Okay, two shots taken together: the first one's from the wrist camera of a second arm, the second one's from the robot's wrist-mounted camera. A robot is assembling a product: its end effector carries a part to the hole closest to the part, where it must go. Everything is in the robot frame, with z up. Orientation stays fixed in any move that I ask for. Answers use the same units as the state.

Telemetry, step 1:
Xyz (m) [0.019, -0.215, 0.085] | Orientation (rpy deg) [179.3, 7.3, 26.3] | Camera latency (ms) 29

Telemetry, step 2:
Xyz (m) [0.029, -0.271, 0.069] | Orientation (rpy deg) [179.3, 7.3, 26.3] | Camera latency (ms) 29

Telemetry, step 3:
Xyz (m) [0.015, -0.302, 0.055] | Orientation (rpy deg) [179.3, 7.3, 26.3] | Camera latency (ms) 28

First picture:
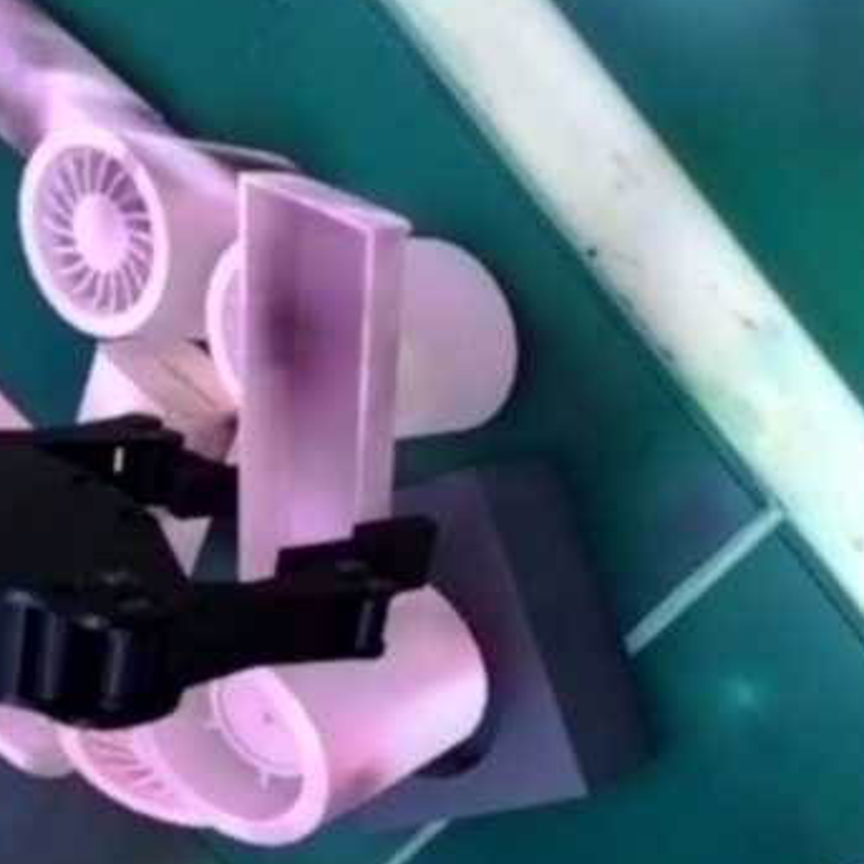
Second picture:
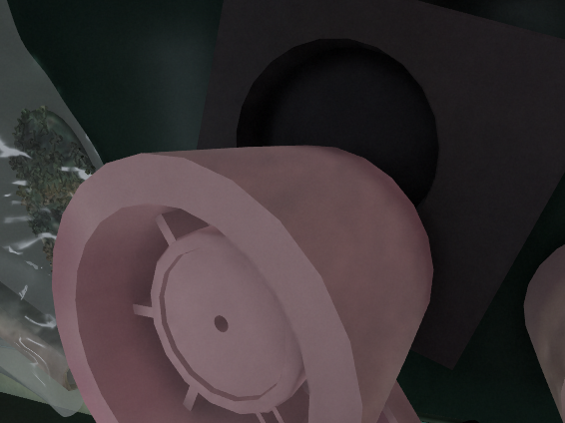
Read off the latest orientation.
[179.3, 7.3, 26.3]
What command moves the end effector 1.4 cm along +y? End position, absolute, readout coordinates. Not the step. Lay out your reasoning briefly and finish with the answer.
Now at [0.015, -0.302, 0.055]
Move by [0.000, 0.014, 0.000]
x: 0.015 + 0.000 = 0.015
y: -0.302 + 0.014 = -0.288
z: 0.055 + 0.000 = 0.055
=> [0.015, -0.288, 0.055]
